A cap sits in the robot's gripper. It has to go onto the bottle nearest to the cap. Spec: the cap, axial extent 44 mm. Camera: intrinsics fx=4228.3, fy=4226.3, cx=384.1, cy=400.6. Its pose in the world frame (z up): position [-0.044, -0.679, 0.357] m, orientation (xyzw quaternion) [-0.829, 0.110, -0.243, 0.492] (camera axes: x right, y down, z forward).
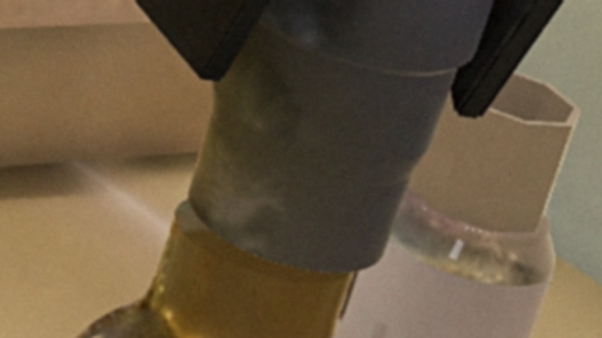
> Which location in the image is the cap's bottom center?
[285, 224]
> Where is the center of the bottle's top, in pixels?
[266, 238]
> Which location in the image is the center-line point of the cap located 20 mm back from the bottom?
[329, 88]
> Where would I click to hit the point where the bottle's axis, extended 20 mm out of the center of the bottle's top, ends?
[309, 101]
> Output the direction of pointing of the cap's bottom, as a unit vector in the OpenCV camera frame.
[-0.29, 0.86, 0.43]
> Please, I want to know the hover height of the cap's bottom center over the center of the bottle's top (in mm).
3.6
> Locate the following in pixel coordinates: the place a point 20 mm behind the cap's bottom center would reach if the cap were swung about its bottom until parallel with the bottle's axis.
[329, 86]
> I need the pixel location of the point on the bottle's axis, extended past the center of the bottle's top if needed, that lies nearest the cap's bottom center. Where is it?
[273, 213]
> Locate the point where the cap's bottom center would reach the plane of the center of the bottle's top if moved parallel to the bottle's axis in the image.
[277, 248]
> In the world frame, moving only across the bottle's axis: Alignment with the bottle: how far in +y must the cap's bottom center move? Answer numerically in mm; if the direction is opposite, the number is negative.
3.0
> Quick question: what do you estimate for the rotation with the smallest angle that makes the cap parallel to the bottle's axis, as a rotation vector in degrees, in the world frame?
[-2, 1, 0]
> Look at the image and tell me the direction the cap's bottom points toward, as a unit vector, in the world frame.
[0.02, 0.03, -1.00]
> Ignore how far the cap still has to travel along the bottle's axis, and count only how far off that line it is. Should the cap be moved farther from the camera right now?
Yes
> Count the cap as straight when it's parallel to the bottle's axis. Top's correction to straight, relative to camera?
2° away from the camera.
